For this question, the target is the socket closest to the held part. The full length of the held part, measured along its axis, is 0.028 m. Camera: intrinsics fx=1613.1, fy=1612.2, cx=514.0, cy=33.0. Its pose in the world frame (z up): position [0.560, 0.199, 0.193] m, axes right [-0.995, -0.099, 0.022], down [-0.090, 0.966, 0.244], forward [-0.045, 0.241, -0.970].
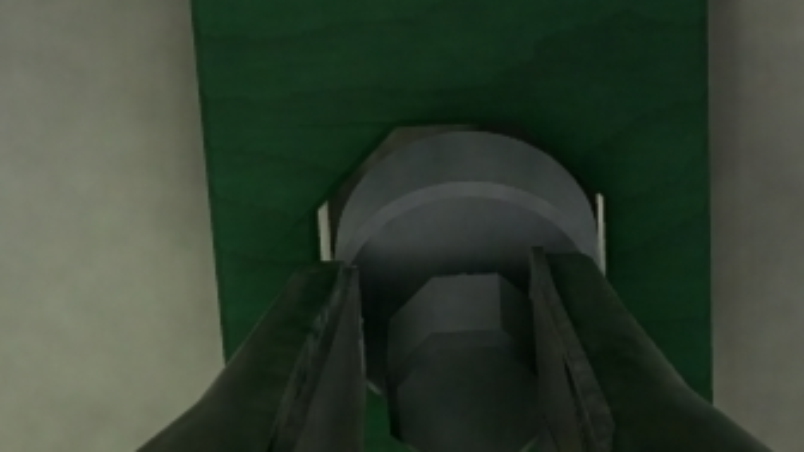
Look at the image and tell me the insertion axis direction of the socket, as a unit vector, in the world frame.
[0.00, 0.00, -1.00]

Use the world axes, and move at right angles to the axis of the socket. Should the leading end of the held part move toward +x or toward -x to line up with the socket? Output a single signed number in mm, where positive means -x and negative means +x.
0

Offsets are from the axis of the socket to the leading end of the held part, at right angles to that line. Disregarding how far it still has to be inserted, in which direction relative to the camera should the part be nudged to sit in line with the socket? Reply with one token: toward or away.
away

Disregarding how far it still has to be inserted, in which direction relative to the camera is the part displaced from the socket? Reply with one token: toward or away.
toward

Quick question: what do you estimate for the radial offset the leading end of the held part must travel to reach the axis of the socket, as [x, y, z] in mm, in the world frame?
[0.2, 3.2, 0.0]

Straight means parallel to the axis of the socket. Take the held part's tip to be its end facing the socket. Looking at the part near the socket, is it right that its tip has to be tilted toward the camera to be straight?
No

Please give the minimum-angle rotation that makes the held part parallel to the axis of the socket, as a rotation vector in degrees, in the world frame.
[8, 2, 0]
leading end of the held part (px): (467, 244)
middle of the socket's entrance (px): (463, 262)
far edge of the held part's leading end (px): (465, 355)
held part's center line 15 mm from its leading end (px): (469, 325)
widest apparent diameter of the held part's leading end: 260 px
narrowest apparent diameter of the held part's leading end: 227 px
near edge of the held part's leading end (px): (470, 126)
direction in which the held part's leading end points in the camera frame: [-0.04, -0.37, 0.93]
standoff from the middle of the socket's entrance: 3 mm
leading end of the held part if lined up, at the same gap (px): (463, 273)
